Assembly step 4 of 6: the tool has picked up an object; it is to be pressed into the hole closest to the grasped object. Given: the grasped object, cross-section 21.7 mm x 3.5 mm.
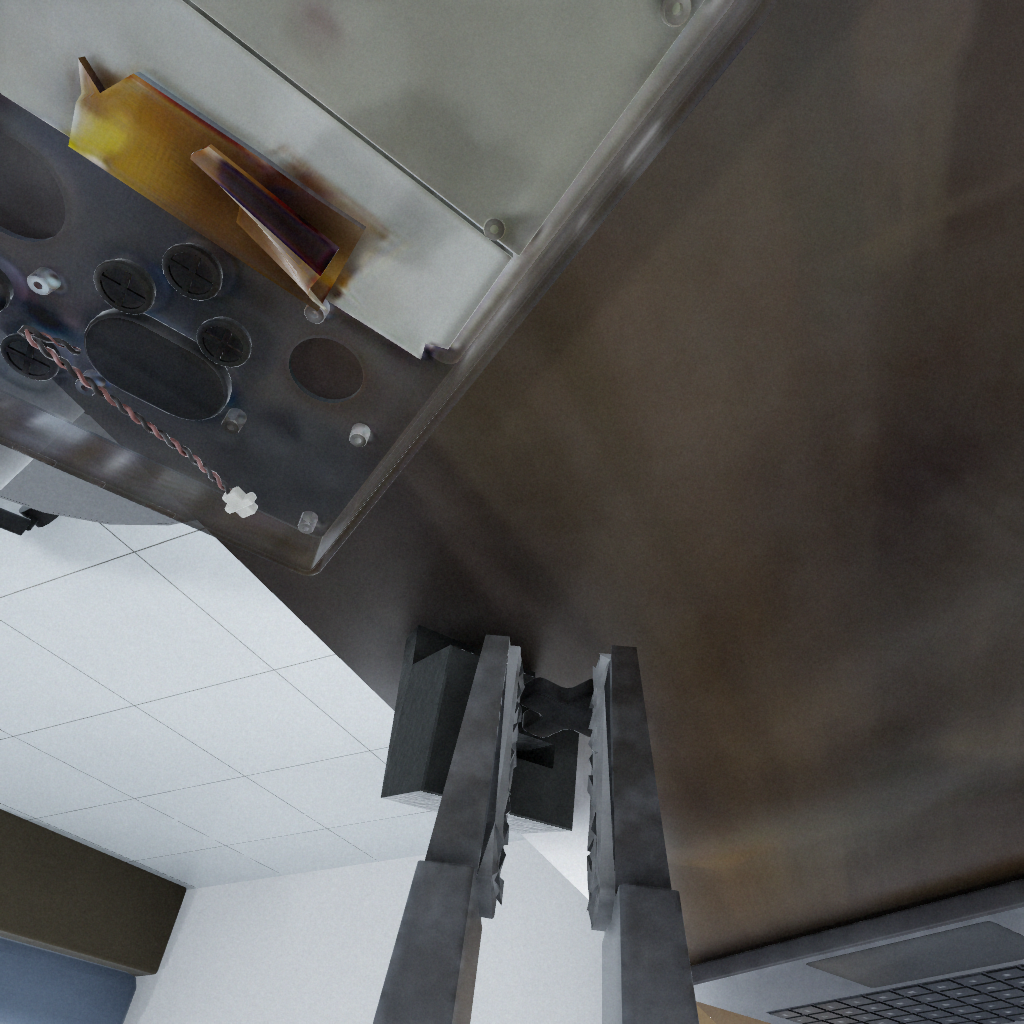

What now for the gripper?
Swing the object's rear end 7° down in the image and 10° toward the camera, pivoting on its leading end. Roll it 3° counterclockwise, as seen from its rear end. Shift the object 2.4 mm down in the image and 0.8 mm away from the camera. Then push it straight in.
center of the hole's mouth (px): (512, 743)
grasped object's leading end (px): (531, 726)
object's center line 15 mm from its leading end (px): (582, 701)
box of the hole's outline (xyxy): [464, 716, 555, 769]
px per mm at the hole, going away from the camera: 3.7
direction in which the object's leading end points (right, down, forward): [-0.66, 0.51, 0.55]
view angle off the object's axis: 48°
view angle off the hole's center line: 35°
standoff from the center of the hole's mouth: 9.3 mm
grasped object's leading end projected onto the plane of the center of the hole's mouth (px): (506, 733)
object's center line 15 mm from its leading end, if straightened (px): (576, 714)
